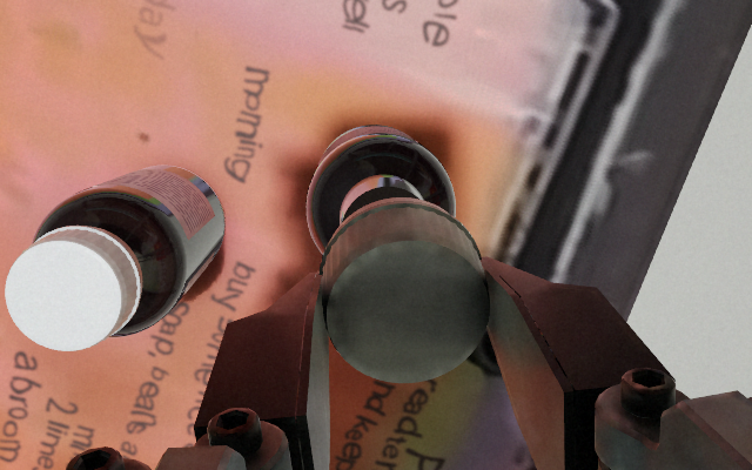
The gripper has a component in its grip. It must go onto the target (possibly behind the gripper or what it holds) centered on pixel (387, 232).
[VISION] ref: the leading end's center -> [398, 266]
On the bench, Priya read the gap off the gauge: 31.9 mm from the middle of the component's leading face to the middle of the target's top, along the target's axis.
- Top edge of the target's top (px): [387, 186]
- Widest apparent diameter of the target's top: 94 px
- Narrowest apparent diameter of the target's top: 90 px
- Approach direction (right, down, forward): [-0.04, -0.19, 0.98]
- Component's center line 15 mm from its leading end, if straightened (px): [404, 286]
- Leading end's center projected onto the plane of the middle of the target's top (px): [389, 234]
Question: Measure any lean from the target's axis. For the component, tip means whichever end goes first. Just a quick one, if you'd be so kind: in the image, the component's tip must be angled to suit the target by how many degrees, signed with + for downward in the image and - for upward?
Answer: +12°
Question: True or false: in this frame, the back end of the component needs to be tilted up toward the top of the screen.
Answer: True
